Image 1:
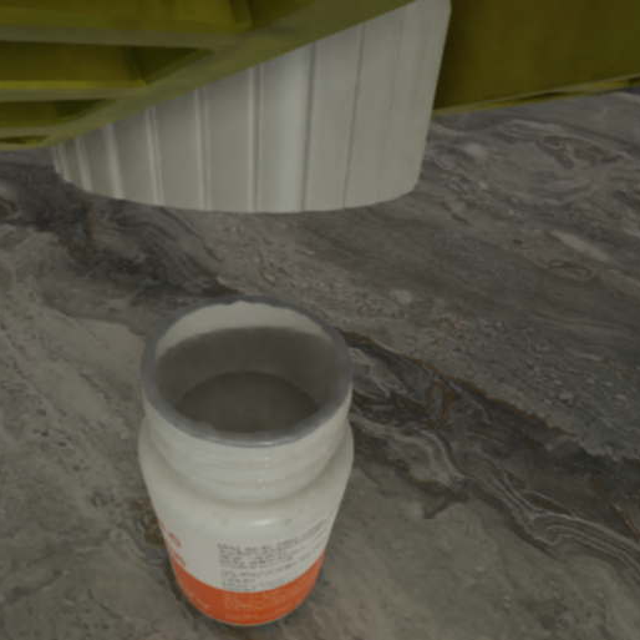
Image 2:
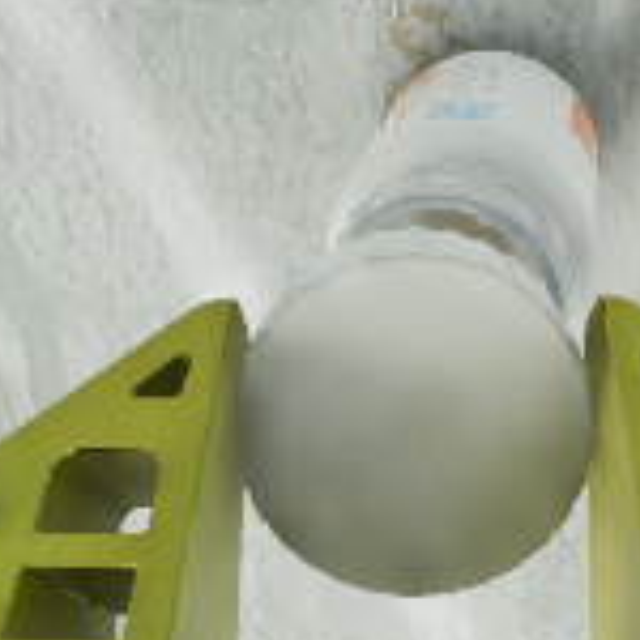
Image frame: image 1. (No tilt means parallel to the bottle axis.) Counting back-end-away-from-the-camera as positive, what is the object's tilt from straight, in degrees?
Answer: 14 degrees

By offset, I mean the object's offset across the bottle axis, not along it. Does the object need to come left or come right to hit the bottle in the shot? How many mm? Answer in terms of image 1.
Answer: Right, 1 mm

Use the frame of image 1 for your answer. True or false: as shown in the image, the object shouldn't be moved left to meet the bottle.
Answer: True

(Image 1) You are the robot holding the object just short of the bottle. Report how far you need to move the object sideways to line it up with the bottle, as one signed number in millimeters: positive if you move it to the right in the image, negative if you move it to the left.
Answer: +1 mm

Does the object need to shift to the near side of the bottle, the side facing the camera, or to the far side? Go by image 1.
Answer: near

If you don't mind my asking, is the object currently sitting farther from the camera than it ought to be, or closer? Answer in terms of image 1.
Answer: farther

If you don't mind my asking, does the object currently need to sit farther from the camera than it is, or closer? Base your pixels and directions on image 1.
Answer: closer
